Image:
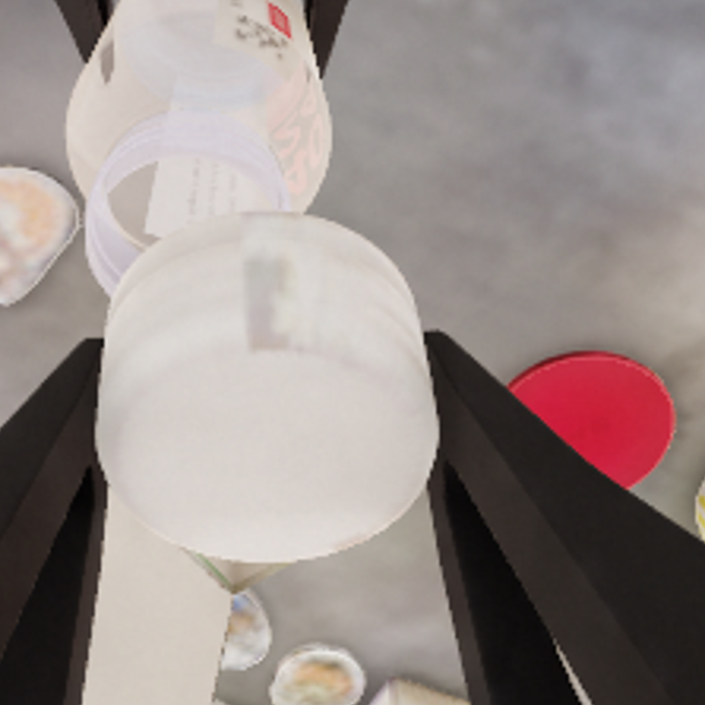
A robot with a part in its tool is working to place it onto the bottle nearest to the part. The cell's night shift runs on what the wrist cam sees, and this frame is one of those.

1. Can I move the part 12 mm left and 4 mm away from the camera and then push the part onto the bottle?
No. Tilt the part's tail end 7° towards the camera, pivoting on its leading end. Then make that move, and push it straight on.
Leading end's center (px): [261, 329]
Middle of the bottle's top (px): [186, 244]
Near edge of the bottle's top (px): [189, 150]
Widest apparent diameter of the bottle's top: 206 px
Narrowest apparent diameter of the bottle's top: 178 px
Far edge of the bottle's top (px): [184, 330]
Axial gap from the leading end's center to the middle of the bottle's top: 27 mm
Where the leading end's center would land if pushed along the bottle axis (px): [257, 225]
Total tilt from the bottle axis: 7°
